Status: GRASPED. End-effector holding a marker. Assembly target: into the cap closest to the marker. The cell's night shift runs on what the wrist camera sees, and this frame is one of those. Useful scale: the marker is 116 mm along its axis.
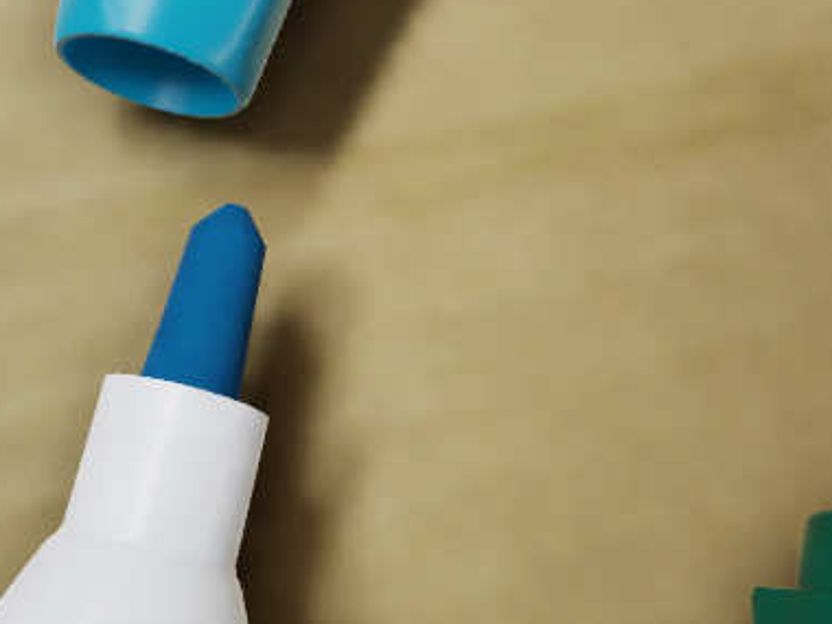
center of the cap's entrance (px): (150, 77)
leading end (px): (236, 208)
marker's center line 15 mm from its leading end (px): (174, 447)
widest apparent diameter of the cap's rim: 182 px
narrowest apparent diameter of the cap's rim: 56 px
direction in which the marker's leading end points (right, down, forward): [0.24, -0.96, 0.11]
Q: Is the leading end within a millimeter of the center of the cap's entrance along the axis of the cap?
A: no
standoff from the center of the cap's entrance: 6.4 mm
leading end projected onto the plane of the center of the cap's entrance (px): (264, 109)
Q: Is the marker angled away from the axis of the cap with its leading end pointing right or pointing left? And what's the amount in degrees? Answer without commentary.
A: 1° left
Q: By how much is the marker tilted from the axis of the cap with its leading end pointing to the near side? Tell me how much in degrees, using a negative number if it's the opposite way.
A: -1
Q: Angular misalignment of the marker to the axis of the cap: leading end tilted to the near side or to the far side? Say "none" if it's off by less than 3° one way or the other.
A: none
